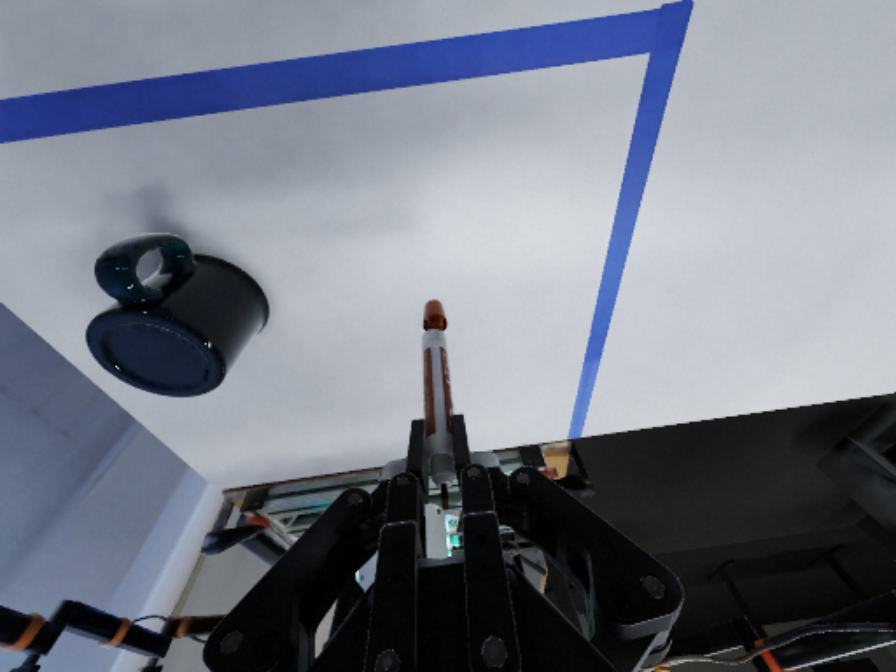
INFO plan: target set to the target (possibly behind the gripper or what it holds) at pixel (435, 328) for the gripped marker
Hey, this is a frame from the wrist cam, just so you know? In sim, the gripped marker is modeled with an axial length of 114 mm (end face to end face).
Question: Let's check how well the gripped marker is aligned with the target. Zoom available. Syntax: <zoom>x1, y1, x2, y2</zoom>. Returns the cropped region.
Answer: <zoom>350, 220, 530, 400</zoom>
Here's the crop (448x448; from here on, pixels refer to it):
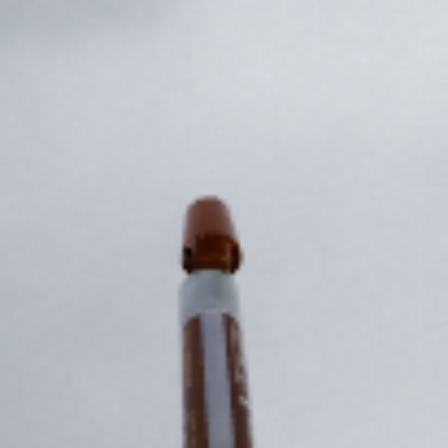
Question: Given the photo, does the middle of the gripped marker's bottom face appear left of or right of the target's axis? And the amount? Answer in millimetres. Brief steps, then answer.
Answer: Leading end at (208, 292), target at (212, 269)
Gap along the axis ≈ 3.3 mm
Pushed straight on, it lands at (208, 285)
Its miss has a component of 6.0 px left
Scale that way ≈ 3.46 px/mm
Offset = 6.0 / 3.46 = 1.7 mm
=> Left, 1.7 mm
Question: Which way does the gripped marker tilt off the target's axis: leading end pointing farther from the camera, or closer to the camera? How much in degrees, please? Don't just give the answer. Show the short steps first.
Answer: If it were straight, the gripped marker would be seen about 38° from end-on
It's seen about 42° from end-on
Its back end leans 42 - 38 = 4° farther from the camera, so its leading end points closer to the camera
=> Closer, 4°
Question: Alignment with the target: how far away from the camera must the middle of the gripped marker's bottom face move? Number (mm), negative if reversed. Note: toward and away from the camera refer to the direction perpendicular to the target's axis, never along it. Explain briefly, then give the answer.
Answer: Leading end at (208, 292), target at (212, 269)
Gap along the axis ≈ 3.3 mm
Pushed straight on, it lands at (208, 285)
Its miss has a component of 15.5 px farther from the camera
Scale that way ≈ 2.77 px/mm
Offset = 15.5 / 2.77 = 5.6 mm
=> -5.6
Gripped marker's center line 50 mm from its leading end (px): (218, 430)
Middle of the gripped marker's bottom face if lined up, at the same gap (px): (213, 276)
